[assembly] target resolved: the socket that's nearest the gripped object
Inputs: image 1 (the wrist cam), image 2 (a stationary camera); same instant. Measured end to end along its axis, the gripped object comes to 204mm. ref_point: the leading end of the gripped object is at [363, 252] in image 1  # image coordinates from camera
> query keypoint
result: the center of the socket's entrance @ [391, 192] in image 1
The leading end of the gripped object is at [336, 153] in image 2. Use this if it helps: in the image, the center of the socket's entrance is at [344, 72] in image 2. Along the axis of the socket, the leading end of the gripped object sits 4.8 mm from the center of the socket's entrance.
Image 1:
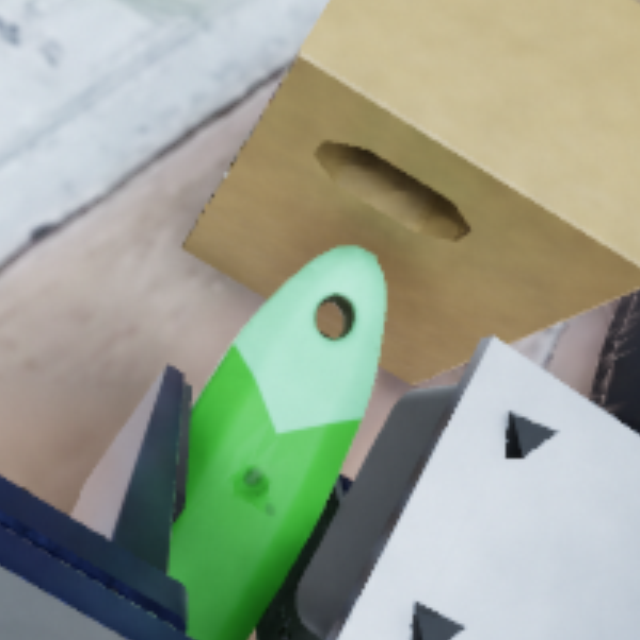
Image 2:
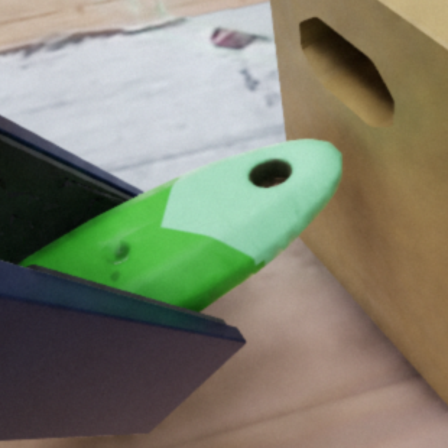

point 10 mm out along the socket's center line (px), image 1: [367, 238]
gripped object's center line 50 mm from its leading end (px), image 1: [237, 493]
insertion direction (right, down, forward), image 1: [0.45, -0.81, 0.37]
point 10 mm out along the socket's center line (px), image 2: [301, 94]
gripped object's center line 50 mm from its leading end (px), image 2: [119, 278]
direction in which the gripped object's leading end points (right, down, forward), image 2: [0.83, -0.48, 0.29]
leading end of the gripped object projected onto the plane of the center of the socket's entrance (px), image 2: [355, 142]
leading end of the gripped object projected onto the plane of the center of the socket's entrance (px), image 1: [374, 231]
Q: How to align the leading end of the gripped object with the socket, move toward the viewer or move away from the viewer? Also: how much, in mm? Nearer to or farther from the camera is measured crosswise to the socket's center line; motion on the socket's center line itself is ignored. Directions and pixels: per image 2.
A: toward, 10.8 mm
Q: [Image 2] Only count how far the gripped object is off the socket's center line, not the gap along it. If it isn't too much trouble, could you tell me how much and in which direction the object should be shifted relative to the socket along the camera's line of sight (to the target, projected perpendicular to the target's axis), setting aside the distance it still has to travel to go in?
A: 10.8 mm toward the camera
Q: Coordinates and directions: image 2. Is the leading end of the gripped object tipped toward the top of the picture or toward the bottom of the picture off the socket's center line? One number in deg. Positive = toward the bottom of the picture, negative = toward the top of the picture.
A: 0
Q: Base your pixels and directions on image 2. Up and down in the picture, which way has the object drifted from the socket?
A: Down
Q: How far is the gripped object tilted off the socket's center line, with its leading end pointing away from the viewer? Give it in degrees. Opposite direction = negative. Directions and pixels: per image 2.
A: 0
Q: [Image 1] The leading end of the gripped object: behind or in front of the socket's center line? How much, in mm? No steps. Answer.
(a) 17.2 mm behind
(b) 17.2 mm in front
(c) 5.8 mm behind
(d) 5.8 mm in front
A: a
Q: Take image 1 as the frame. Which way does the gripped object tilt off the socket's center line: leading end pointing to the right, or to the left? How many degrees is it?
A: 0 deg
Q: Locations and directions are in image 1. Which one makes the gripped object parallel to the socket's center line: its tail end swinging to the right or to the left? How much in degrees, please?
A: 0 deg
